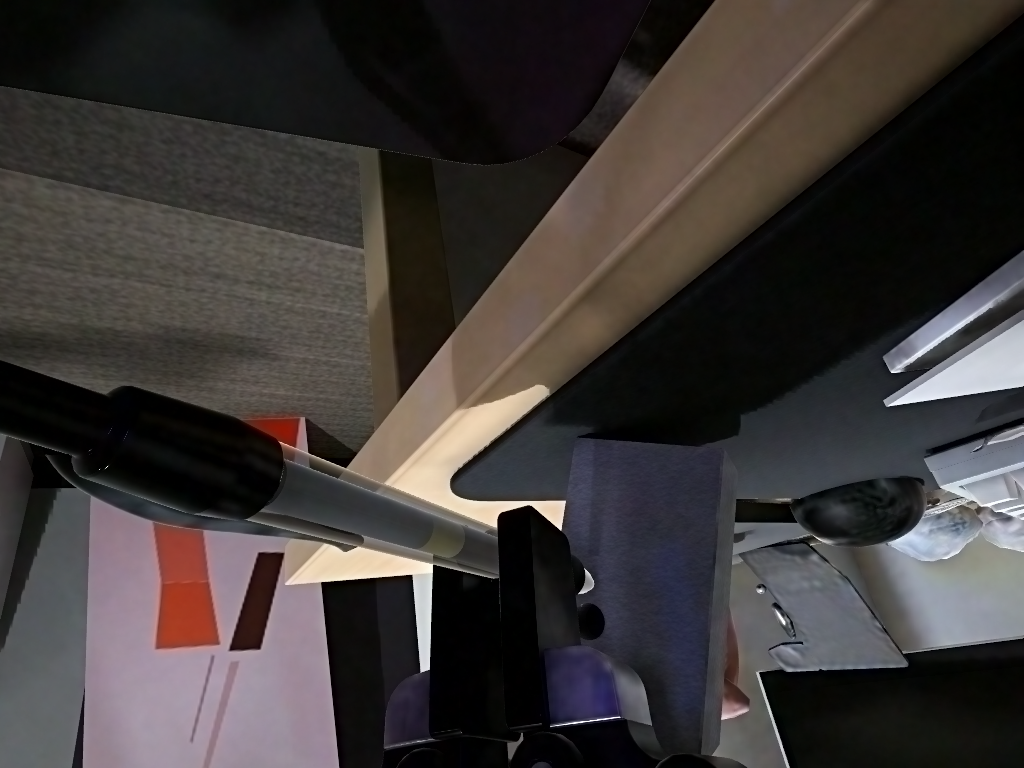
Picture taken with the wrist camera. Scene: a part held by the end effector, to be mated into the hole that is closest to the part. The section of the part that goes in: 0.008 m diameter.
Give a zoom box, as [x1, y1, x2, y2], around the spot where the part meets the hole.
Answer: [520, 480, 700, 660]
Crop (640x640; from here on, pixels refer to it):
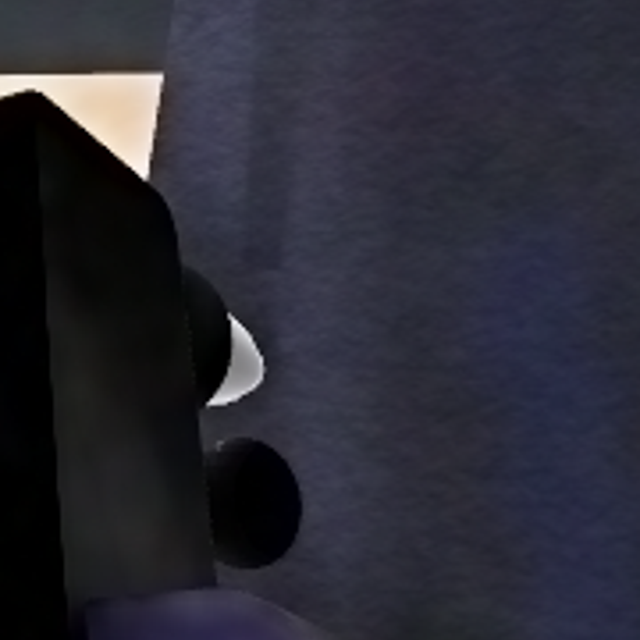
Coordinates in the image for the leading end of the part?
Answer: [242, 368]
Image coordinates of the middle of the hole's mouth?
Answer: [242, 502]
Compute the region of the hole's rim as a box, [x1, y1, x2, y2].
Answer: [185, 437, 301, 569]
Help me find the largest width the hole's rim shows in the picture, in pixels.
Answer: 134 px
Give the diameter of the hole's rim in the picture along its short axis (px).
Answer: 114 px
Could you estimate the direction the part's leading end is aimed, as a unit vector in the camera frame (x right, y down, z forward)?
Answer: [0.45, 0.40, 0.80]
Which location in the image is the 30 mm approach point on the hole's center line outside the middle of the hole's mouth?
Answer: [89, 514]
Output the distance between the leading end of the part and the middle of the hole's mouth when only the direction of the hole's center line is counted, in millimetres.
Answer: 1.8 mm
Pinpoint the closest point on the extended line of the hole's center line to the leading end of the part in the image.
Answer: [235, 503]
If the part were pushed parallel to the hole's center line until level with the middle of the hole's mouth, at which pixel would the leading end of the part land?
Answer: [250, 368]
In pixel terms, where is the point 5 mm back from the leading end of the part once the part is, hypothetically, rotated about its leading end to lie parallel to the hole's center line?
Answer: [220, 366]
